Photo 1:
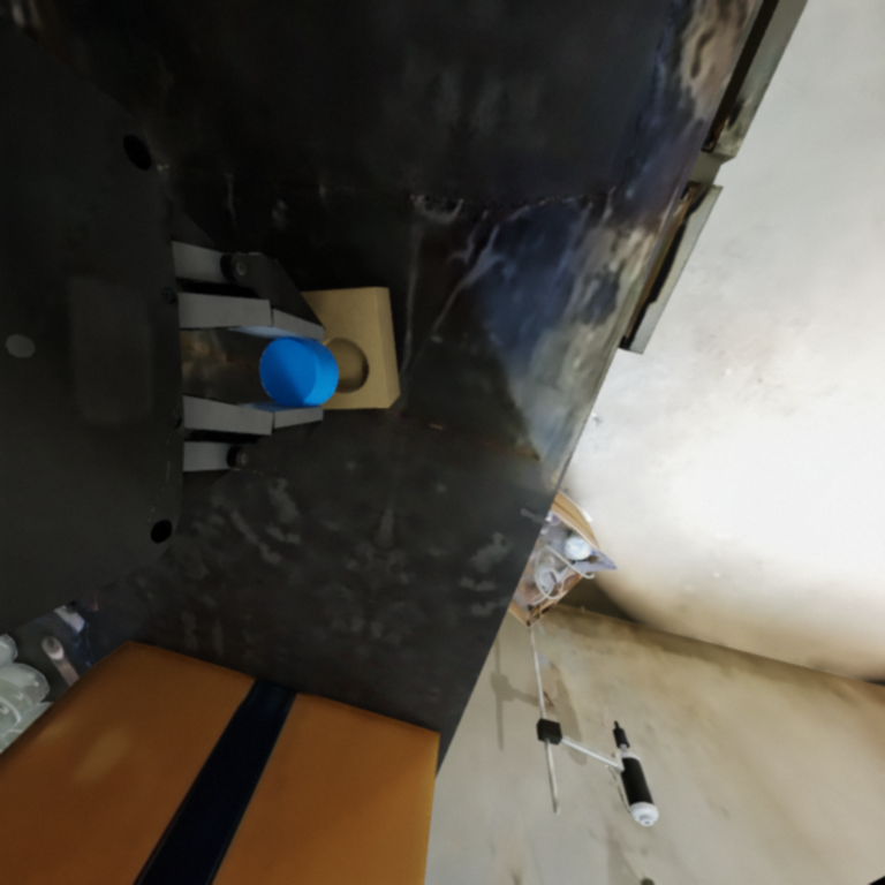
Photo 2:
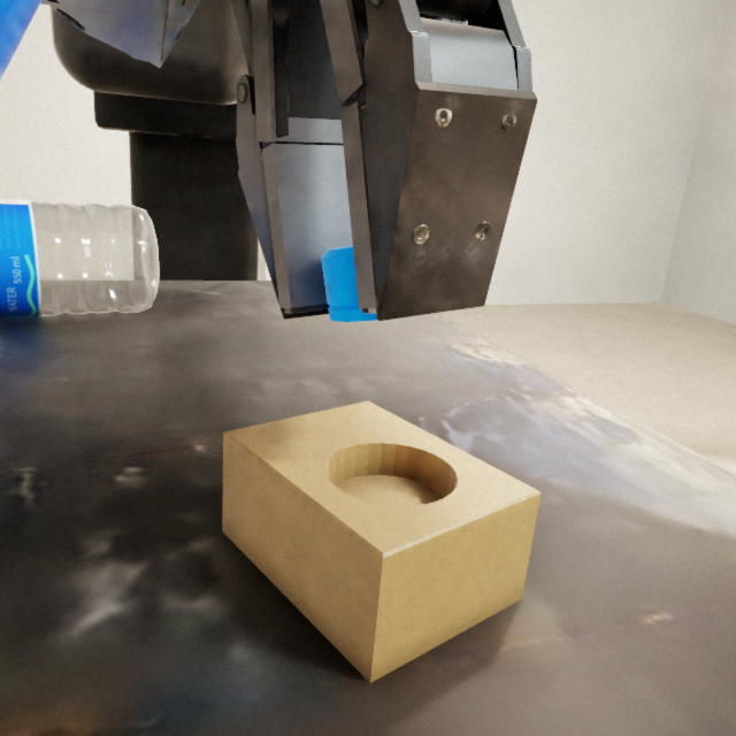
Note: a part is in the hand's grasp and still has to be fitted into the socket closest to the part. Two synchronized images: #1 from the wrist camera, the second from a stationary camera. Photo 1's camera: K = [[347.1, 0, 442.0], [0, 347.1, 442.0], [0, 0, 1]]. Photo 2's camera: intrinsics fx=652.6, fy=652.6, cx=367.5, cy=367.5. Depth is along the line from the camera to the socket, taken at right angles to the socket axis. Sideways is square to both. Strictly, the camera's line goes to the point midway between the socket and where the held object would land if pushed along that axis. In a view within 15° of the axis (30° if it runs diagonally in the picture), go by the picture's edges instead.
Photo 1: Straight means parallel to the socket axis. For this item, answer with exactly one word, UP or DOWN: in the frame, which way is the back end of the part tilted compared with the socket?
UP
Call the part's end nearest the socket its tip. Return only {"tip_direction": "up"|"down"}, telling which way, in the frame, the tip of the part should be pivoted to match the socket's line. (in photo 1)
{"tip_direction": "up"}
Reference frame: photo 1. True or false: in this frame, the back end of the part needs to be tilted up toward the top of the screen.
False
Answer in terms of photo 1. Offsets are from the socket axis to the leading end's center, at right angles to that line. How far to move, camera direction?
1.5 mm away from the camera.
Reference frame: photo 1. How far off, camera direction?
1.5 mm too close to the camera.
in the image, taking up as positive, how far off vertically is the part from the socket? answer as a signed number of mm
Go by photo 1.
+3.4 mm
